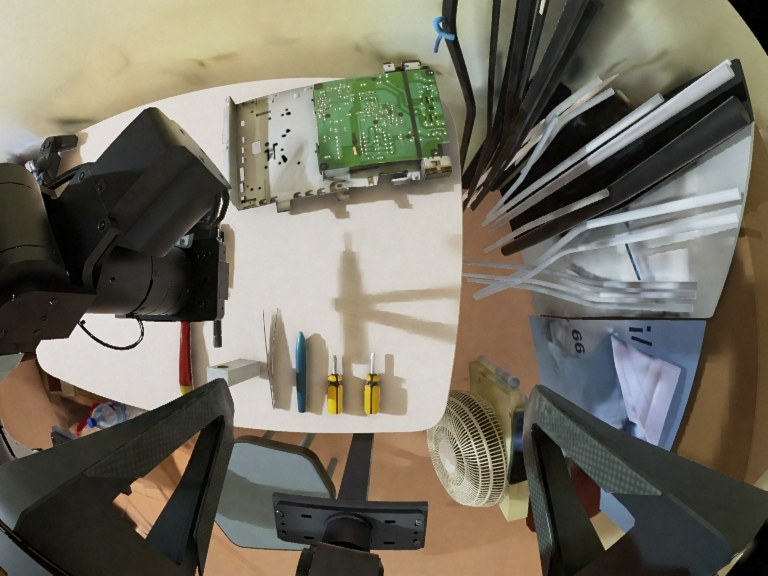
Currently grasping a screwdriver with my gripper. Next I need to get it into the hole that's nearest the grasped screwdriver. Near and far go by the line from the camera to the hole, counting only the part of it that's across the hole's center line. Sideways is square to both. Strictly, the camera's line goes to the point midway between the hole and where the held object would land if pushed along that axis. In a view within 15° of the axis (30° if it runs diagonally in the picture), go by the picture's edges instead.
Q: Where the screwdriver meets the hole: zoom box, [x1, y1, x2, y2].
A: [190, 300, 290, 400]
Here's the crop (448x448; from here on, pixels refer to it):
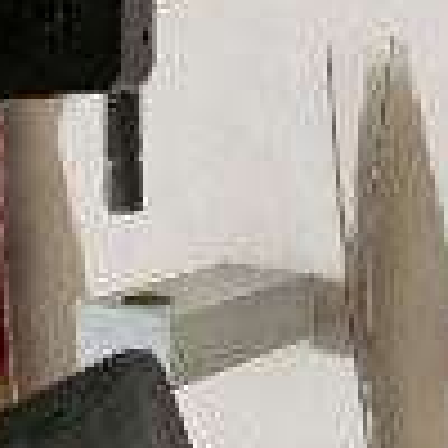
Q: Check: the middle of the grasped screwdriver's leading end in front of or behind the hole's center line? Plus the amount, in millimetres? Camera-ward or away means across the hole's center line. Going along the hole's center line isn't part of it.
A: Unclear from this view: somewhere between 23.0 mm in front and 1.0 mm in front. I'd look again from closer, or from another side.
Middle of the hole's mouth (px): (149, 299)
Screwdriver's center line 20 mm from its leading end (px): (121, 129)
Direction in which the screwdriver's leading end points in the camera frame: [0.01, 1.00, -0.05]
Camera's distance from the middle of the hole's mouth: 39.1 cm
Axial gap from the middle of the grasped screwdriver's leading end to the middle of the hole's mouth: 23.0 mm
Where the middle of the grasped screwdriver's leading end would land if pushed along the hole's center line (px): (126, 305)
